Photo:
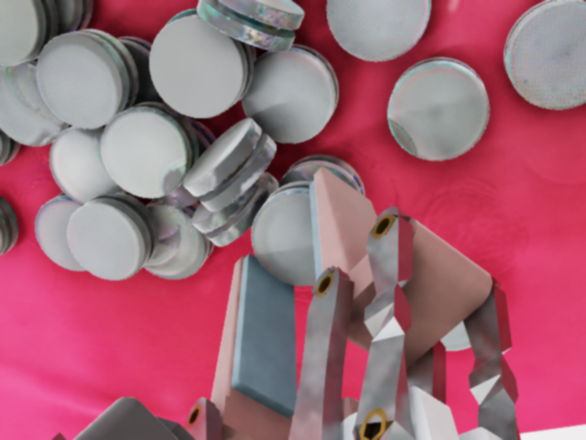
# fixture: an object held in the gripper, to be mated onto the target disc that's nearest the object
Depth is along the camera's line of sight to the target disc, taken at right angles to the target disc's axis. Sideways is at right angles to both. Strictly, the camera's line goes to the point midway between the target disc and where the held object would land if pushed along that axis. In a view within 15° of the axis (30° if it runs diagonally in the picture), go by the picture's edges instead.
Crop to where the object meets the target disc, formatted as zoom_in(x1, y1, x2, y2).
zoom_in(240, 140, 400, 300)
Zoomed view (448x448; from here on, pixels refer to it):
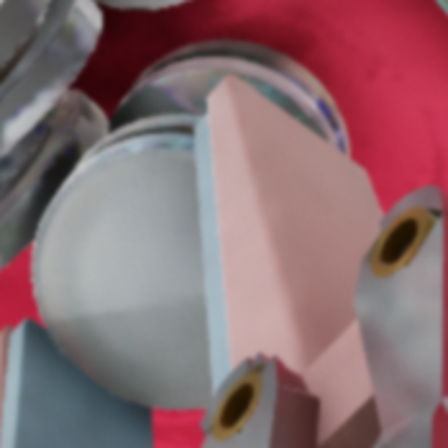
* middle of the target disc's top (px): (214, 188)
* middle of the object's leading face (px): (187, 243)
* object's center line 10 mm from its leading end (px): (173, 273)
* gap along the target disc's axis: 18.4 mm
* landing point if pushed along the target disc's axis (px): (214, 187)

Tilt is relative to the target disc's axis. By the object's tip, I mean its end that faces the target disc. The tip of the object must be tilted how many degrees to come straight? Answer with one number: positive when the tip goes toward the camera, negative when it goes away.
+3°

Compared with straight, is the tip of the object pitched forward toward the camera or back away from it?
The tip is pitched back away from the camera.

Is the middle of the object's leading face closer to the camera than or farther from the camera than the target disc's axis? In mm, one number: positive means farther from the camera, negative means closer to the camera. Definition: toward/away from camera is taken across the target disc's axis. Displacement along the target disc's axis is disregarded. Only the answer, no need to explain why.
-0.2
